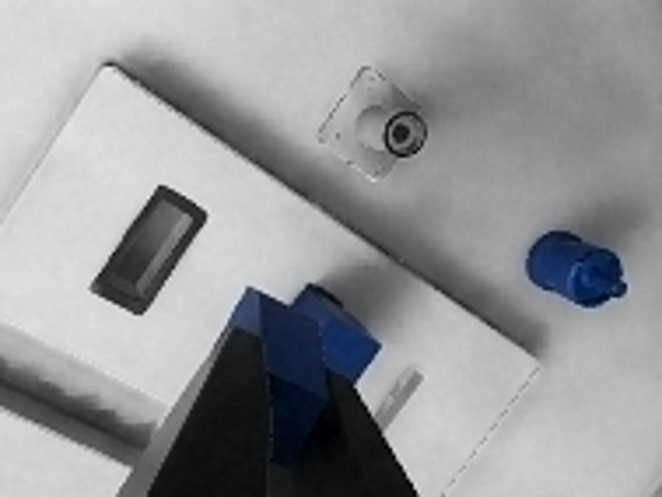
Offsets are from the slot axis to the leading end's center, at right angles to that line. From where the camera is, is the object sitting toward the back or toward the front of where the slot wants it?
back

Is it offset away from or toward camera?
Away

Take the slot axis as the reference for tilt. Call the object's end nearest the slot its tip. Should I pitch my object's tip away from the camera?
No.

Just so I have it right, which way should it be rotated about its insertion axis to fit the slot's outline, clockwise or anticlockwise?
Clockwise

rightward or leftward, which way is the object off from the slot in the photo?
rightward

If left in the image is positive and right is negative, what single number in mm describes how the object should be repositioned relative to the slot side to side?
+7.8 mm
